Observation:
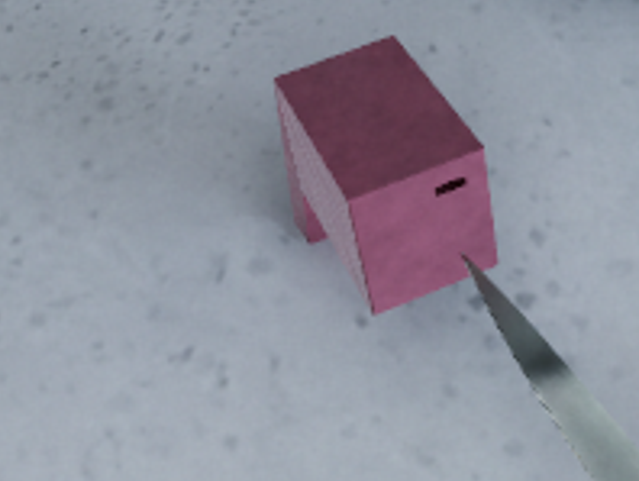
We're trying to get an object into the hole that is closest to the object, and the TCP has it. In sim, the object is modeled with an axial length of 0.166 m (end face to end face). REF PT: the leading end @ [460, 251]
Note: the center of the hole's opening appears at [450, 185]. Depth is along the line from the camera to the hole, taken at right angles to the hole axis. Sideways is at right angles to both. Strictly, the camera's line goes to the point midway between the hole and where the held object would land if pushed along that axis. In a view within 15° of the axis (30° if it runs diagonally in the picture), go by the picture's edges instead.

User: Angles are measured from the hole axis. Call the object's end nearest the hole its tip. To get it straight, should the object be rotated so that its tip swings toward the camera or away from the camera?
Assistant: Toward the camera
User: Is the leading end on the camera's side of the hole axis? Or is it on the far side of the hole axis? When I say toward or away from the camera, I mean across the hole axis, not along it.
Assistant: far side
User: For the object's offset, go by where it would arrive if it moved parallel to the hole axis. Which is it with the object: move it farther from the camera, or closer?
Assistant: Move it closer to the camera, 5.5 mm.
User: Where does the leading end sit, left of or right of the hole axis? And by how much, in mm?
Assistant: left, 4.5 mm
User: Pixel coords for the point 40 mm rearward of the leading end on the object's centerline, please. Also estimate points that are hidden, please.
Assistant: [585, 425]
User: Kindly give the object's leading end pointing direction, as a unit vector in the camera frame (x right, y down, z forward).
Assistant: [-0.32, -0.41, 0.85]
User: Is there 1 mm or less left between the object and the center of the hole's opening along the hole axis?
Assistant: no
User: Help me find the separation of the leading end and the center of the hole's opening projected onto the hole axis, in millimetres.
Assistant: 7.1 mm
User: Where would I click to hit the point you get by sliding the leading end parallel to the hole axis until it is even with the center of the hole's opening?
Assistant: [441, 223]
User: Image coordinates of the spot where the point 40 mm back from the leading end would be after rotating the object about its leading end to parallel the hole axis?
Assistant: [590, 438]
